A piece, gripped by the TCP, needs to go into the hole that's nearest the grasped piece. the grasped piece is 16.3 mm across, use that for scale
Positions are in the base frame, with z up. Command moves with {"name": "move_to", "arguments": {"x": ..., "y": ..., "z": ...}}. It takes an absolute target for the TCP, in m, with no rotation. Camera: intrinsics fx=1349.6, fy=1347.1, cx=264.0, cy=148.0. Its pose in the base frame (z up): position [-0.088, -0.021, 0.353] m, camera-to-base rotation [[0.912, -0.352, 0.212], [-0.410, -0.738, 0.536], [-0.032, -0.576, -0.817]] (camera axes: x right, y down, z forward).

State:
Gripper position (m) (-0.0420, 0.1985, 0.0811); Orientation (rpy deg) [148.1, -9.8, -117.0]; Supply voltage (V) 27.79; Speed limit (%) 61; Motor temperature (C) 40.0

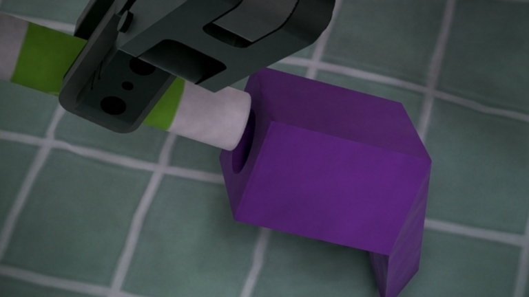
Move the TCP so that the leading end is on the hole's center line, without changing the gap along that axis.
{"name": "move_to", "arguments": {"x": -0.0447, "y": 0.1984, "z": 0.0754}}
